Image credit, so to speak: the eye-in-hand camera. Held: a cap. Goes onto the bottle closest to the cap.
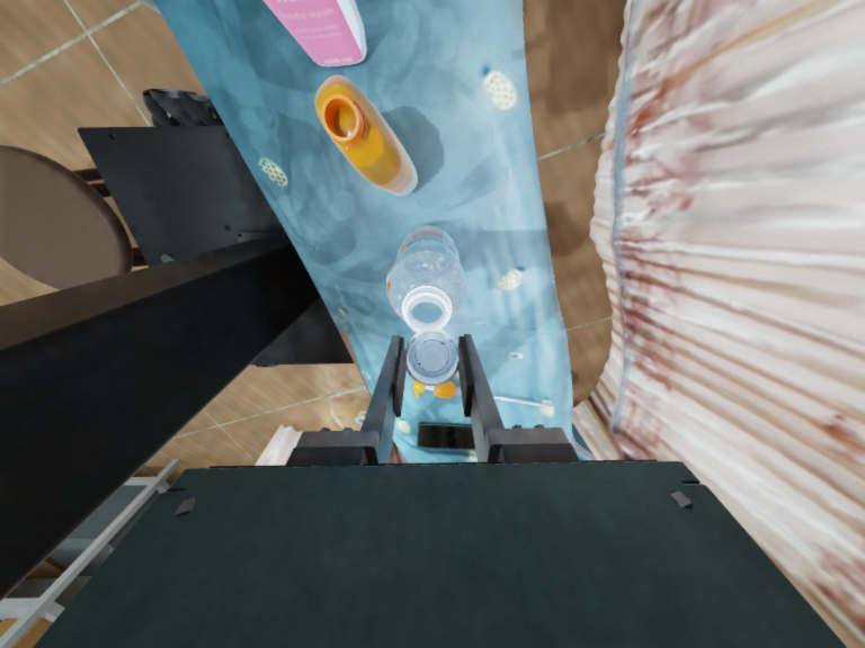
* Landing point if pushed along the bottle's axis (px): (432, 329)
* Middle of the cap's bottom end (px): (432, 353)
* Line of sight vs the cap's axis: 16 degrees
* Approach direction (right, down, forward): [-0.01, -0.46, 0.89]
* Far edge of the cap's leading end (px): (431, 378)

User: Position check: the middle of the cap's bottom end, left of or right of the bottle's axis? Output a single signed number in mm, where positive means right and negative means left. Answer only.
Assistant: 4

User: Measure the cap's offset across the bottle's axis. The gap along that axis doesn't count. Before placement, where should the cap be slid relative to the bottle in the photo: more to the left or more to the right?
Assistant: It should be slid more to the left.
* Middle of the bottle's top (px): (426, 318)

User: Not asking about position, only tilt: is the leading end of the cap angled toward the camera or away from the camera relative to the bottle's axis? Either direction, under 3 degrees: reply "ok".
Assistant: Away

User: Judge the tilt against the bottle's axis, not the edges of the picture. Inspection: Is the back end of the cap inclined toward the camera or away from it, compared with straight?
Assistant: The back end is inclined 18° toward the camera.

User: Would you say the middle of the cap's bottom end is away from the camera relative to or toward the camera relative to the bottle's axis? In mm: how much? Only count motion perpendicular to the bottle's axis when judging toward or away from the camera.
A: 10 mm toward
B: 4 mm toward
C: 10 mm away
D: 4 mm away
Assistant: C

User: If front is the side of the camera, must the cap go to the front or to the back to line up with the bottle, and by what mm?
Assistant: To the front, 10 mm.
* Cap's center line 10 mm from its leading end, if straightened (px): (432, 362)
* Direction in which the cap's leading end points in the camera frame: [0.00, -0.17, 0.99]
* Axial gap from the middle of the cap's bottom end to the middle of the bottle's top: 33 mm
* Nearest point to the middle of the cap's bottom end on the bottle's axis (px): (426, 340)
